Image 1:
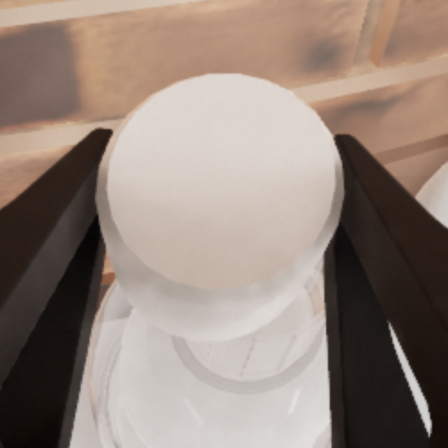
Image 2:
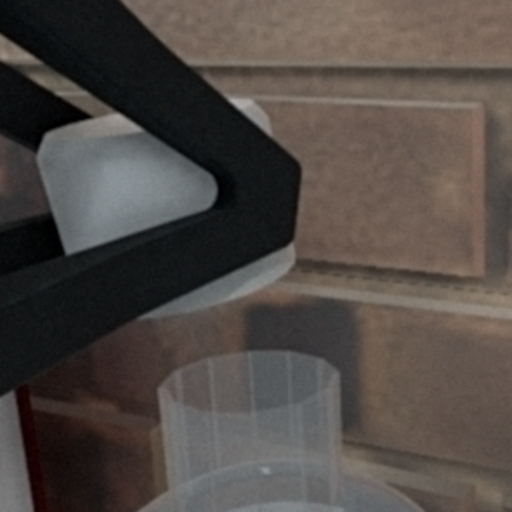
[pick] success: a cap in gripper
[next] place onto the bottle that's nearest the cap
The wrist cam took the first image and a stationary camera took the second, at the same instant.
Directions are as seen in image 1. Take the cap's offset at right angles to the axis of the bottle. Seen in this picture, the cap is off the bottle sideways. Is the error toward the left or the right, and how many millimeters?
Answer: Toward the left, 10.4 mm
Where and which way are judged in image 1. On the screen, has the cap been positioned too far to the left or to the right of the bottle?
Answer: It has been positioned too far to the left.
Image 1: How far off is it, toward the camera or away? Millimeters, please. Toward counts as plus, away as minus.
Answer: +5.2 mm
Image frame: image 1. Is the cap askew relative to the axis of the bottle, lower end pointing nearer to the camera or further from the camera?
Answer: Further
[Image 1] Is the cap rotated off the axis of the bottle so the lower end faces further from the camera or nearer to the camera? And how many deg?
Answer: 10° further
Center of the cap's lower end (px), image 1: [213, 239]
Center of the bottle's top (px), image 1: [262, 269]
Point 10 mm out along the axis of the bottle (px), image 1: [269, 248]
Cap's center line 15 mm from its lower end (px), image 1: [217, 211]
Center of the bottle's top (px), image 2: [250, 379]
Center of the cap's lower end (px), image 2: [192, 276]
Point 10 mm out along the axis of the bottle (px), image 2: [247, 328]
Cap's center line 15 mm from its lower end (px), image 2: [171, 198]
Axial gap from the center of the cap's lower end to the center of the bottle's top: 18.4 mm
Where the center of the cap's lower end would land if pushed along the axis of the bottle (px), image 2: [200, 370]
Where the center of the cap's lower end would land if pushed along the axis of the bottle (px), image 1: [207, 280]
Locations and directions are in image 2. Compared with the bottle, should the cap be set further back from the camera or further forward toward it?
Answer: Further forward
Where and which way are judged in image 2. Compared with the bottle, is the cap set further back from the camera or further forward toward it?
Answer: Further back
